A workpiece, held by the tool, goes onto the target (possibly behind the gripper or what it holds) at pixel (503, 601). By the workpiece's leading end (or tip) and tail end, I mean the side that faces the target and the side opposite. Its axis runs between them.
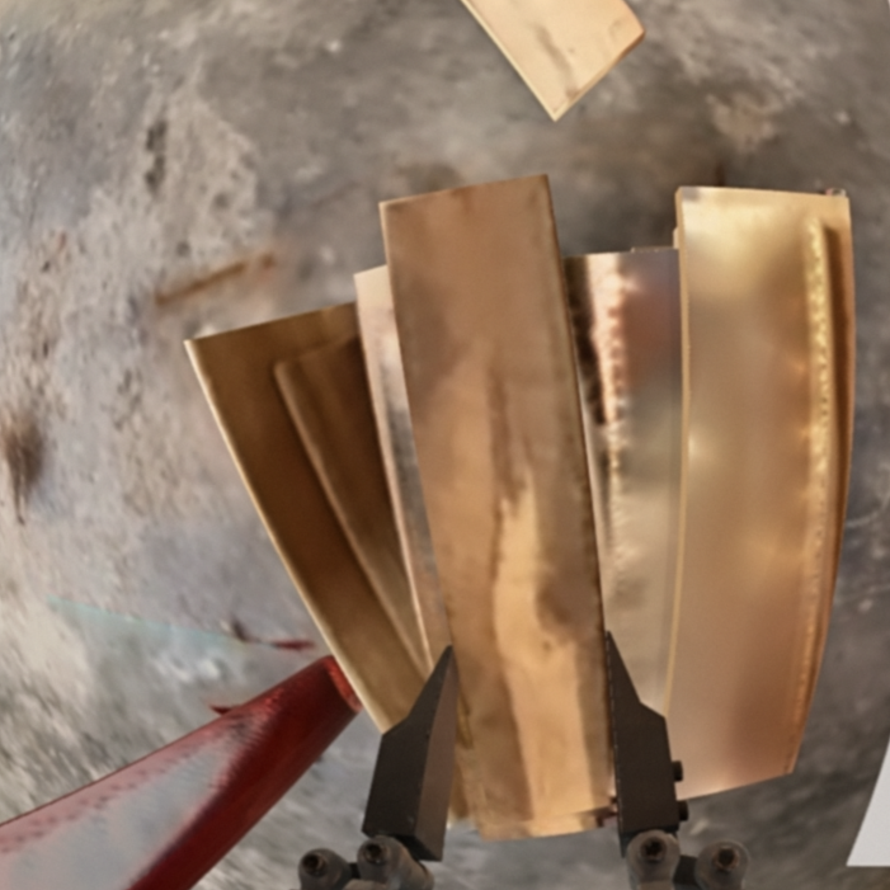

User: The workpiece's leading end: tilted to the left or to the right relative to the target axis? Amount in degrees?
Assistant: 1.0° right
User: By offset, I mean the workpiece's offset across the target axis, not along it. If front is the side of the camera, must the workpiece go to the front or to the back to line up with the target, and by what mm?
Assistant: To the back, 23.9 mm.
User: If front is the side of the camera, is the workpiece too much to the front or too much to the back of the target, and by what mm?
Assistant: Too much to the front, 23.9 mm.
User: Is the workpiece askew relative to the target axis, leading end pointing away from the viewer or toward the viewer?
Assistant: away
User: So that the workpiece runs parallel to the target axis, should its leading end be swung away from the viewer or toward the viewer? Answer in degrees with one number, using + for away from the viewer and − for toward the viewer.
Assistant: -1.7
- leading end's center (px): (522, 541)
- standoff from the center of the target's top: 0.0113 m
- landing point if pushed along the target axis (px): (526, 529)
